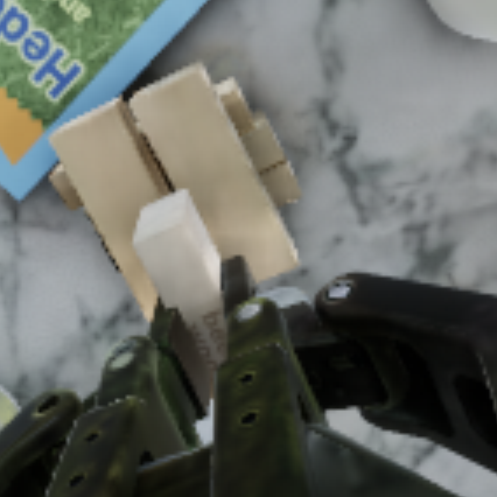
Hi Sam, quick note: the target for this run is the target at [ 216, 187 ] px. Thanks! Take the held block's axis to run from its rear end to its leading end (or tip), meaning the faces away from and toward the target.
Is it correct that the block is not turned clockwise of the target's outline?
No
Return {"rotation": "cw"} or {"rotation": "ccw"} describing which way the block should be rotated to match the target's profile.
{"rotation": "ccw"}
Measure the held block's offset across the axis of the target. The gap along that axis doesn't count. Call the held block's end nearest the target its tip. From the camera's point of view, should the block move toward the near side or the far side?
Toward the near side.
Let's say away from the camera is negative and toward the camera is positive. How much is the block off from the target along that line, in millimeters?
-31.3 mm
